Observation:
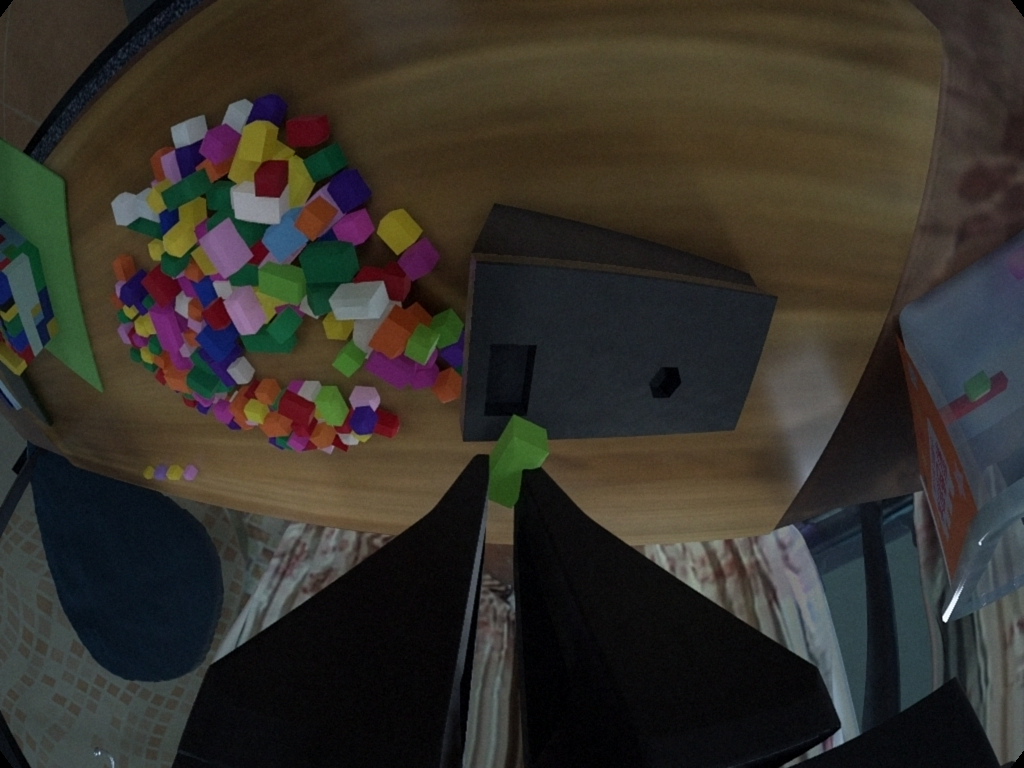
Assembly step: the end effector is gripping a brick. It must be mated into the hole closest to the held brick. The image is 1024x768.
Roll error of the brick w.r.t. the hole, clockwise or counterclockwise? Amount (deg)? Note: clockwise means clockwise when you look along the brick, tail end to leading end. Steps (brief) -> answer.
Across its leading end, its midline runs from (496, 443) to (528, 457)
Matched to the hole, that would run from (494, 449) to (530, 452)
So it's rolled about 22° clockwise
Answer: clockwise, 22 degrees

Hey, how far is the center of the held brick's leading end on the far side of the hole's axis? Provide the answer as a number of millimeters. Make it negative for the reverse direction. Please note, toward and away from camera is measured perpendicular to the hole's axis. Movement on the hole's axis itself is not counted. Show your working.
Leading end at (512, 450), hole at (509, 381)
Gap along the axis ≈ 13.5 mm
Pushed straight in, it lands at (501, 418)
Its miss has a component of 31.9 px to the far side
Scale that way ≈ 3.52 px/mm
Offset = 31.9 / 3.52 = 9.1 mm
Answer: 9.1

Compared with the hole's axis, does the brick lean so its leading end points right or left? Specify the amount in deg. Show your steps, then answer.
Leading end at (512, 450)
10 mm back along its center line: (512, 475)
If it were straight, that would be at (522, 478)
The difference has a component of 8.2 px left
At about 4.92 px/mm, that's 8.2 / 4.92 = 1.7 mm
Its tail end leans asin(1.7 / 10) = 10° that way, so its leading end points right
Answer: right, 10 degrees

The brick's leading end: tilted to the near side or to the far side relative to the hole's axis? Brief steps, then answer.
Leading end at (512, 450)
10 mm back along its center line: (512, 475)
If it were straight, that would be at (522, 478)
The difference has a component of 5.6 px to the near side
At about 3.68 px/mm, that's 5.6 / 3.68 = 1.5 mm
Its tail end leans asin(1.5 / 10) = 9° that way, so its leading end points to the far side
Answer: far side

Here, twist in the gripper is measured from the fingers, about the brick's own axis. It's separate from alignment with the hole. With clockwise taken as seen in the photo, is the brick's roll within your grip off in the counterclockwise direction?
No

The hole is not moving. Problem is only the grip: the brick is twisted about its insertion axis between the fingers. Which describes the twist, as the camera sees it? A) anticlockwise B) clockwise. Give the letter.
B
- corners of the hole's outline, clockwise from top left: (490, 343), (537, 345), (526, 415), (483, 416)
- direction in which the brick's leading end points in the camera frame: [0.01, -0.38, 0.93]
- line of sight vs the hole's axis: 29 degrees
